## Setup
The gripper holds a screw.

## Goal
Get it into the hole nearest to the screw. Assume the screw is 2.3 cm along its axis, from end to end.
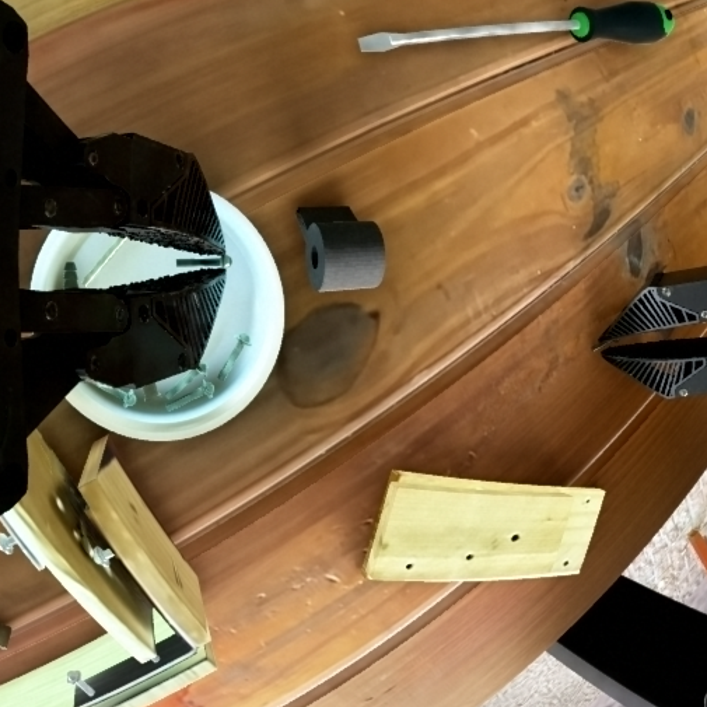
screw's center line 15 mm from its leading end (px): (195, 262)
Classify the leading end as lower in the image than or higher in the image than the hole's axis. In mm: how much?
lower, 0.1 mm
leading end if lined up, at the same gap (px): (235, 261)
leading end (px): (232, 261)
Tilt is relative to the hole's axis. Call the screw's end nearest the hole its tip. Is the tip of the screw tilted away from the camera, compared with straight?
No
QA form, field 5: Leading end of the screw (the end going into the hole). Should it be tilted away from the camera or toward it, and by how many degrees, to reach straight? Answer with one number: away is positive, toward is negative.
13°
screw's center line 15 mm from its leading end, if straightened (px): (194, 262)
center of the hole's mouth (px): (314, 257)
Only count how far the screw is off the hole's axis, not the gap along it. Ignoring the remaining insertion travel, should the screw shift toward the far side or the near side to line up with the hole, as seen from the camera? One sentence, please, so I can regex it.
It should shift toward the near side.
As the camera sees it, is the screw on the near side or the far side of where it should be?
the far side
